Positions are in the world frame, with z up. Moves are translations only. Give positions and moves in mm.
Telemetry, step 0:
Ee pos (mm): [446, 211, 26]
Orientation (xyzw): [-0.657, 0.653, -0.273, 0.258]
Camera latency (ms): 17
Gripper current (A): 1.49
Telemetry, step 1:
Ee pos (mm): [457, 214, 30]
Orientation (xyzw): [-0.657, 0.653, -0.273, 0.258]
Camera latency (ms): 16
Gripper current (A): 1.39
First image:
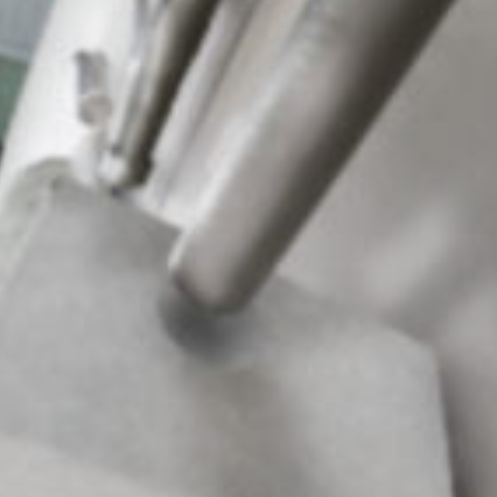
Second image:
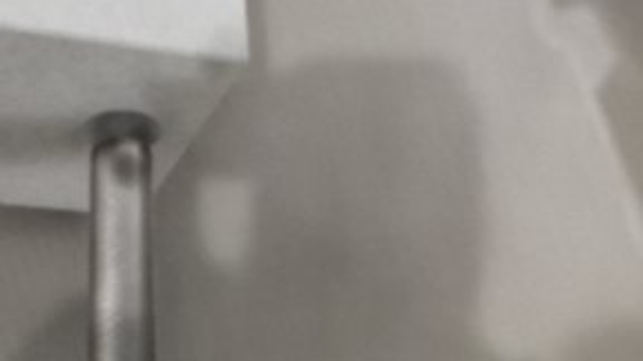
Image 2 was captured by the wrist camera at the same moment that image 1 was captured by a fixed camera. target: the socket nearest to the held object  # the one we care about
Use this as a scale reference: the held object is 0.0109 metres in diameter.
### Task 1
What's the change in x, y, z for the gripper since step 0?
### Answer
[11, 3, 4]

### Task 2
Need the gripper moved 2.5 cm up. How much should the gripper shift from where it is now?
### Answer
[0, 0, 25]

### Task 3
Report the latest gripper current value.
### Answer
1.39 A
